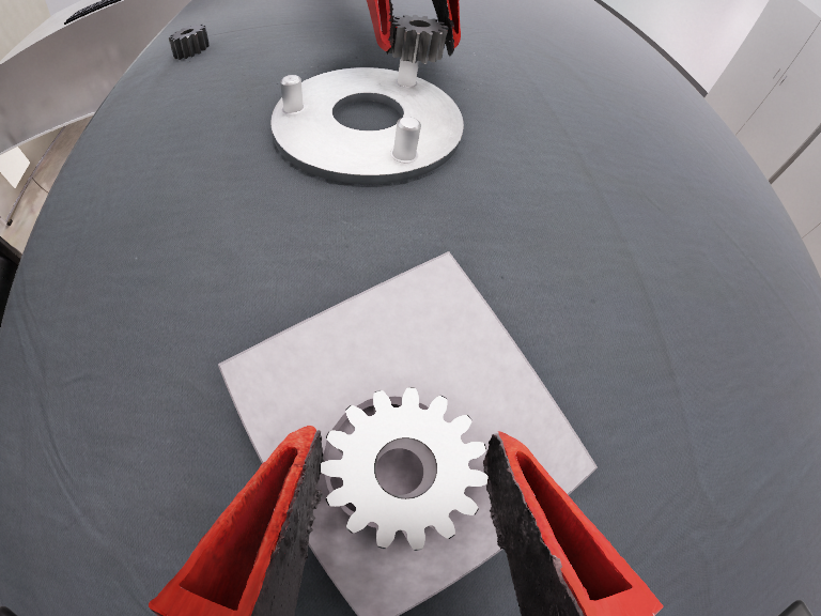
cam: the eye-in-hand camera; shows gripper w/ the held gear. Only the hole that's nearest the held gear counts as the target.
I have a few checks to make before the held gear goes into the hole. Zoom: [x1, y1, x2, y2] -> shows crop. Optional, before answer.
[250, 356, 510, 616]
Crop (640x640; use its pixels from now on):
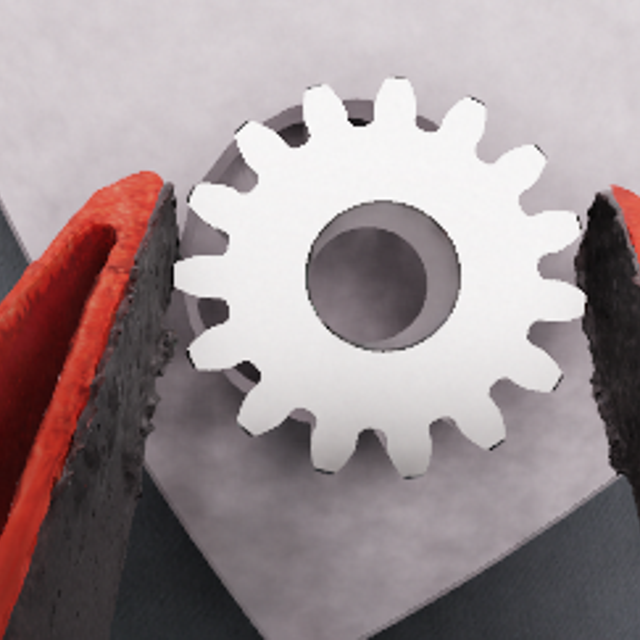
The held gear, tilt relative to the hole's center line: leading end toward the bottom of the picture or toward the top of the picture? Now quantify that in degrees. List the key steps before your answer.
Leading end at [368, 284]
20 mm back along its center line: [379, 278]
If it were straight, that would be at [386, 286]
The difference has a component of 8.2 px toward the top of the picture
At about 9.22 px/mm, that's 8.2 / 9.22 = 0.9 mm
Its back end leans asin(0.9 / 20) = 3° that way, so its leading end points toward the bottom of the picture
Answer: 3° down
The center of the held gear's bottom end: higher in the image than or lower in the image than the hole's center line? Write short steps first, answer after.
Leading end at [368, 284], hole at [349, 262]
Gap along the axis ≈ 5.6 mm
Pushed straight in, it lands at [363, 284]
Its miss has a component of 21.4 px toward the bottom of the picture
Scale that way ≈ 7.31 px/mm
Offset = 21.4 / 7.31 = 2.9 mm
Answer: Lower
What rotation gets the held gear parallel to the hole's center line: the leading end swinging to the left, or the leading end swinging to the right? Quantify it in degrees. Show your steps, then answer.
Leading end at [368, 284]
20 mm back along its center line: [379, 278]
If it were straight, that would be at [386, 286]
The difference has a component of 6.8 px to the left
At about 9.47 px/mm, that's 6.8 / 9.47 = 0.7 mm
Its back end leans asin(0.7 / 20) = 2° that way, so its leading end points to the right
Answer: 2° left
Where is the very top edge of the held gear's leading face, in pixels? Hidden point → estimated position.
[368, 124]
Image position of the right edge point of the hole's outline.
[516, 260]
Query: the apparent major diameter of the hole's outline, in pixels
336
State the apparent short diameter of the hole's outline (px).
324
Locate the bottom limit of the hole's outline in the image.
[348, 427]
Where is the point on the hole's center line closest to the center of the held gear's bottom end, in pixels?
[352, 262]
